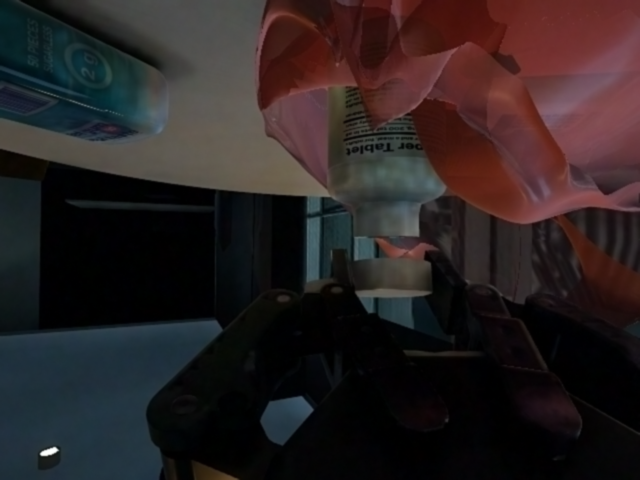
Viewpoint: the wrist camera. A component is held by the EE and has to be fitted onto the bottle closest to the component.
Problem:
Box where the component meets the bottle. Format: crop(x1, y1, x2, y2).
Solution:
crop(300, 180, 440, 320)
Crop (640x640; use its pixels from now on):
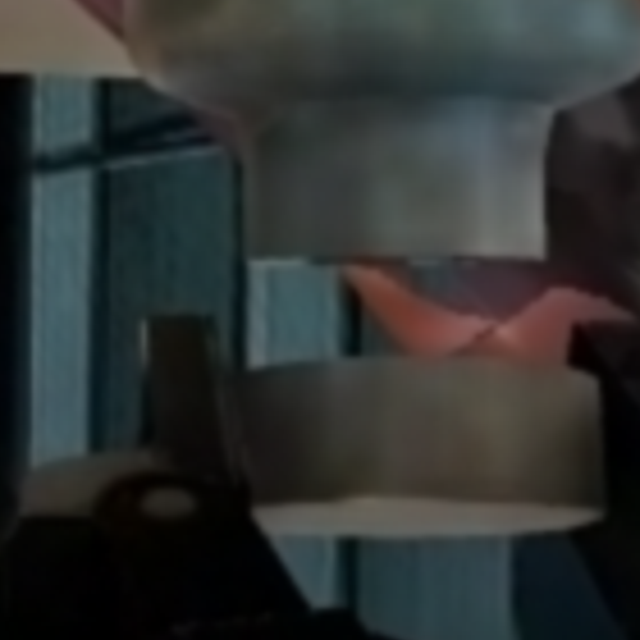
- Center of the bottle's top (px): (391,260)
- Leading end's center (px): (394,391)
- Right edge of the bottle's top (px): (546,259)
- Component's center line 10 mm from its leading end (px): (398,492)
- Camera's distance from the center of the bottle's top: 17.4 cm
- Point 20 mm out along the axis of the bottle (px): (393,452)
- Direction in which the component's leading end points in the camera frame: [0.01, -0.97, 0.23]
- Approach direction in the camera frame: [0.00, -1.00, 0.01]
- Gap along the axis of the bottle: 13 mm
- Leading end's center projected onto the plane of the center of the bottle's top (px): (394,259)
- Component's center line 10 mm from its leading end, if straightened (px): (395,492)
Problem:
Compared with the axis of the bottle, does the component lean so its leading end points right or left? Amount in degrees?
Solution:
Left, 1°
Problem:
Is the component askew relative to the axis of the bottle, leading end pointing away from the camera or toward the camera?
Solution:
Away
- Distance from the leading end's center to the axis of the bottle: 7 mm
